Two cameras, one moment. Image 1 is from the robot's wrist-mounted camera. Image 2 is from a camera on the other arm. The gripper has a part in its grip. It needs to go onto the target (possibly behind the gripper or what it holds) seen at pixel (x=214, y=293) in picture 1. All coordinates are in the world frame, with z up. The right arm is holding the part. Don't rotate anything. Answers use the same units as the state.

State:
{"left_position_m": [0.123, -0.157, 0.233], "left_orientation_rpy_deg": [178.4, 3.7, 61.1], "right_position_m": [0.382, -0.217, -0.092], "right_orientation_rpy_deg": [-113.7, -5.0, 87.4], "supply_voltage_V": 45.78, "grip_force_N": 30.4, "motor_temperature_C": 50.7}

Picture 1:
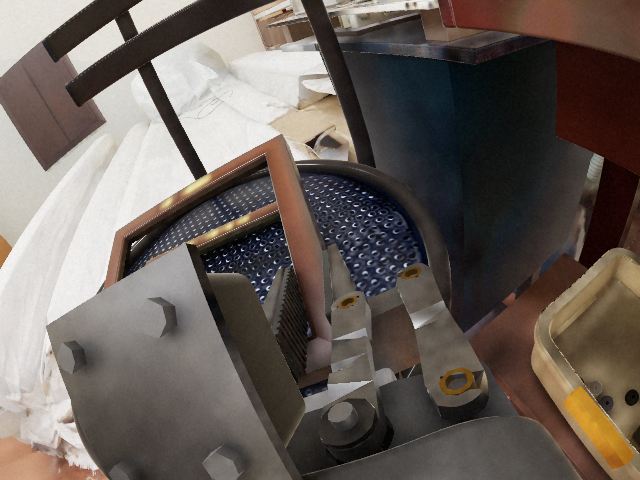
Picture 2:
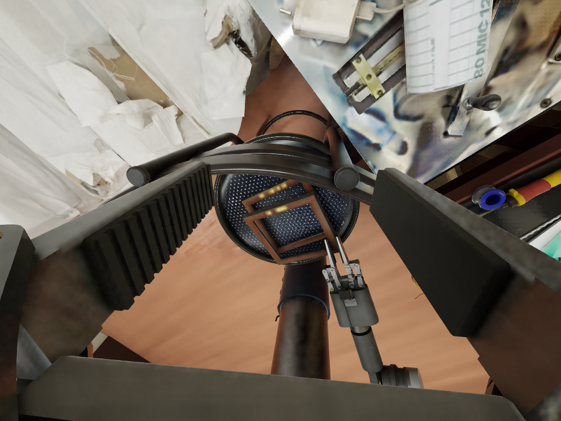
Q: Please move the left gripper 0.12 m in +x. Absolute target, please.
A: [0.243, -0.157, 0.233]
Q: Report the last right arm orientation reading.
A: [-113.7, -5.0, 87.4]
